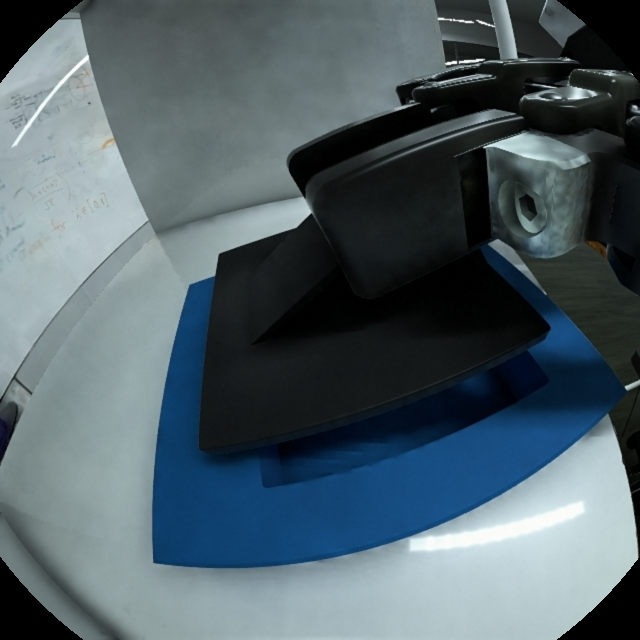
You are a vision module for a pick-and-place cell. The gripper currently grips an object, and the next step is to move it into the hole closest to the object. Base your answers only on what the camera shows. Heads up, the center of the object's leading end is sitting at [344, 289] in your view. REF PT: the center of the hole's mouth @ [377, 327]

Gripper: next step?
Swing the object's tail end 2° right and 2° farther from the camera, pivoting on its leading end. Move the object 7.2 mm right and 1.9 mm closer to the camera. Then slide it straight in.
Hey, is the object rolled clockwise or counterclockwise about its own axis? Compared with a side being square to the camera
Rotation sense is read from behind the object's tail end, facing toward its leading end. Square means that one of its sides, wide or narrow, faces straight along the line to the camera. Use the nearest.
counterclockwise
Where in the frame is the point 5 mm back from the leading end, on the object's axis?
[340, 273]
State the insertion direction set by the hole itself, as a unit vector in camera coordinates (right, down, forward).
[0.18, 0.71, 0.68]
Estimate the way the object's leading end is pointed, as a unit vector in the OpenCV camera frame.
[0.22, 0.67, 0.70]
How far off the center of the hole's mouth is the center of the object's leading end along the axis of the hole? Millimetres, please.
12.5 mm
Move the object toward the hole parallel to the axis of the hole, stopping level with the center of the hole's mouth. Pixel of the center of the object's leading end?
[350, 325]
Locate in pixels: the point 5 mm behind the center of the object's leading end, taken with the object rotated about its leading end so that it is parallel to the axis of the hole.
[341, 272]
